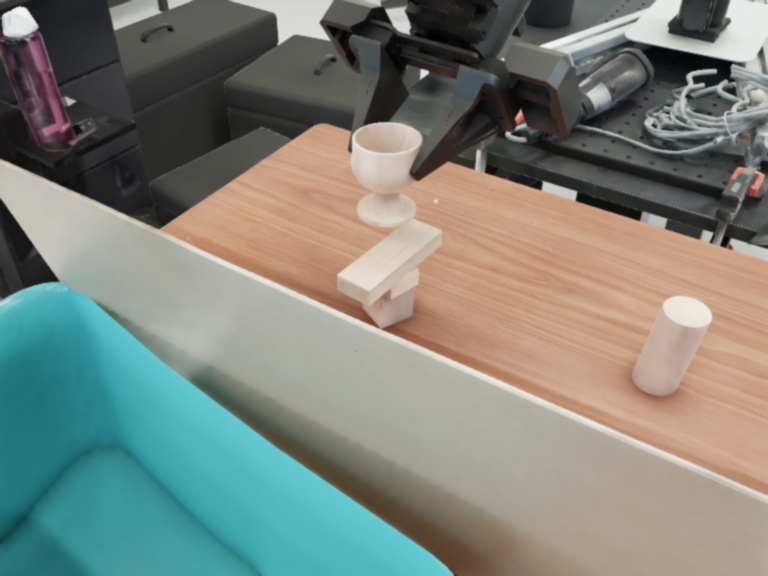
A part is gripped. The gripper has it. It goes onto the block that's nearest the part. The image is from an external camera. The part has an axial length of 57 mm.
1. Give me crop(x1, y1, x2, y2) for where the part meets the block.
crop(280, 90, 530, 340)
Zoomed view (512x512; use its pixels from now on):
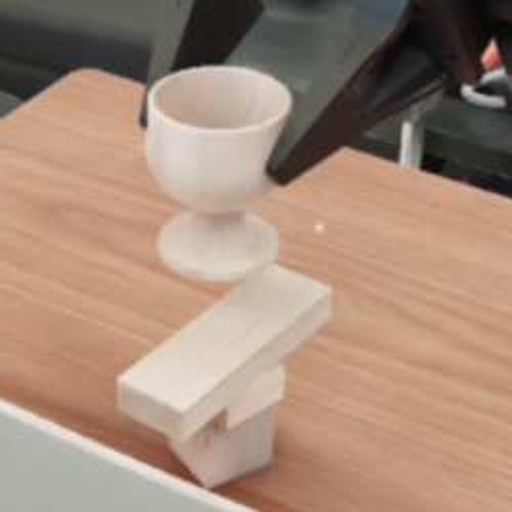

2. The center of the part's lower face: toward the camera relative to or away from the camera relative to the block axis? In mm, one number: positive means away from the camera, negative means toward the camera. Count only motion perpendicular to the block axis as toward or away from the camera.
4.7

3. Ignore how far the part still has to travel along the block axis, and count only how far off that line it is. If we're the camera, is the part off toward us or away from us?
away from us

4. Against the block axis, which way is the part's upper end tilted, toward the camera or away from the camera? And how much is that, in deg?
Away, 1°

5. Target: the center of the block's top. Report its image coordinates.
[228, 330]

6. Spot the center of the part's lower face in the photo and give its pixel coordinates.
[218, 248]

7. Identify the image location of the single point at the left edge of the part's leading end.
[158, 247]

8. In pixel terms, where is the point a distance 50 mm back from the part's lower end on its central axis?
[220, 118]

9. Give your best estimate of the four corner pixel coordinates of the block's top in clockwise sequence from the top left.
[114, 377], [268, 259], [333, 287], [182, 411]

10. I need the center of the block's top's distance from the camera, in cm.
53.8 cm

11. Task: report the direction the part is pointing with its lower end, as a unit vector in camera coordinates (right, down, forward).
[-0.01, 0.78, 0.62]

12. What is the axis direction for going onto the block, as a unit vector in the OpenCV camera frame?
[-0.01, 0.77, 0.64]

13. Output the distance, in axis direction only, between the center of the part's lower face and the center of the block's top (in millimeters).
31.7 mm

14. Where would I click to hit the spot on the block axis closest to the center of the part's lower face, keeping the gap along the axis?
[229, 256]

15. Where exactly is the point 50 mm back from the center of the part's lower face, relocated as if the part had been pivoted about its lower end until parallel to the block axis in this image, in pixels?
[219, 119]

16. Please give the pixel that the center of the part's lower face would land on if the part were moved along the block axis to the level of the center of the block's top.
[217, 322]

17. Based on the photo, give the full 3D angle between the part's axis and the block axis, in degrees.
1°
